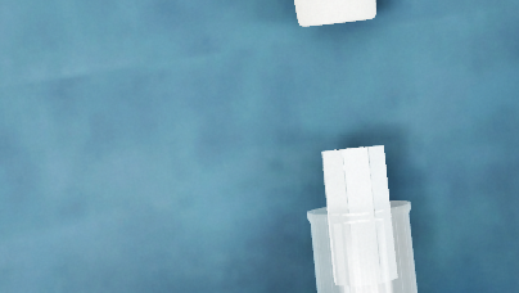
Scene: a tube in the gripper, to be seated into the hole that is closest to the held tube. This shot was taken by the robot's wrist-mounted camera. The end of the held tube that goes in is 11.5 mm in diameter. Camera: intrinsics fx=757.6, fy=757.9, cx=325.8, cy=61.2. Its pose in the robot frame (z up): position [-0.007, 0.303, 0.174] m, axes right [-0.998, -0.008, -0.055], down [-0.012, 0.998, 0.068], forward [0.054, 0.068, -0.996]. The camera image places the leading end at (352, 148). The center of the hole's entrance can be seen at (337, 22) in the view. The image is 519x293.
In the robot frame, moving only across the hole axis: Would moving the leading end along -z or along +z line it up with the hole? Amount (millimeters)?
Unclear from this view: somewhere between 7 mm -z and 16 mm +z. A closer look or another angle would help.

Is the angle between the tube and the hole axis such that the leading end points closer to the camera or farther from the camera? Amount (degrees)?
10° farther

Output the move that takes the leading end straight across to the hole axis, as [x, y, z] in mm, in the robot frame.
[0.0, 0.0, -0.1]

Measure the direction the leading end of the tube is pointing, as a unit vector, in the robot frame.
[0.12, -0.98, -0.17]

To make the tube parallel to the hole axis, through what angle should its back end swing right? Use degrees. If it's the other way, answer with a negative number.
1

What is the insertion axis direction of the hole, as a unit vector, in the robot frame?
[0.12, -0.99, 0.00]

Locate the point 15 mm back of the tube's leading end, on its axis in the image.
(360, 228)

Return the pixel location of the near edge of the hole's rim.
(337, 22)

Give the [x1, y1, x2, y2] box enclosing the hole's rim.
[303, 18, 371, 26]

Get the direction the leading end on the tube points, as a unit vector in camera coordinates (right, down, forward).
[-0.10, -0.99, 0.11]

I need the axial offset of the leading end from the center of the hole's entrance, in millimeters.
24

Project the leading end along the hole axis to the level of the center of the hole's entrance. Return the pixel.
(337, 22)
